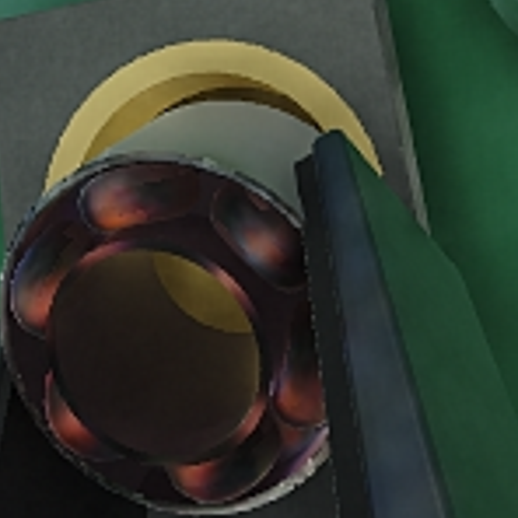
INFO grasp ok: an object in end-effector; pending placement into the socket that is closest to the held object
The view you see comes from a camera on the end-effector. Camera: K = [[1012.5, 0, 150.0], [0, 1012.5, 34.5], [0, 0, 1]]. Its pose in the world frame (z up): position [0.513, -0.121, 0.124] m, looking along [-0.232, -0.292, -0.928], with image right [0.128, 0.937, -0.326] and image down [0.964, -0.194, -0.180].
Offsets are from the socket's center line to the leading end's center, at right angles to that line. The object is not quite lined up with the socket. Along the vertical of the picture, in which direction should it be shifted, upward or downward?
Upward
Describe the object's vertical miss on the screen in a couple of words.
Too far down
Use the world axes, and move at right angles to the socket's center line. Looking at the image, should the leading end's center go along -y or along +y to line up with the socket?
-y
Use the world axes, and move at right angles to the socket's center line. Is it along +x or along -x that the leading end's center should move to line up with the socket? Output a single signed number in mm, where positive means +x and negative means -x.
-6
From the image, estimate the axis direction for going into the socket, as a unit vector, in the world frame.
[0.00, 0.00, -1.00]
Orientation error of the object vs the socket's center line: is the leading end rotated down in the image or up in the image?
Up
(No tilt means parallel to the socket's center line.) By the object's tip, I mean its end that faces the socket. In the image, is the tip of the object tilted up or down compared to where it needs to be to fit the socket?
up
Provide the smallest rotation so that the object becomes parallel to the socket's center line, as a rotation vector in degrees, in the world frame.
[-3, -18, 0]
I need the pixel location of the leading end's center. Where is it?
[233, 248]
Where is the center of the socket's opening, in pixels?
[205, 217]
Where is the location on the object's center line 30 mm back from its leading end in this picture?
[172, 329]
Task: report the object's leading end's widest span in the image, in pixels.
309 px
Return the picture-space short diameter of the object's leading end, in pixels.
278 px
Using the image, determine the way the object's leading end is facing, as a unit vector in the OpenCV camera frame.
[0.32, -0.13, 0.94]
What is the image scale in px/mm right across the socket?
6.1
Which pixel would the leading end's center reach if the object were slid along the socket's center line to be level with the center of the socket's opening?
[245, 248]
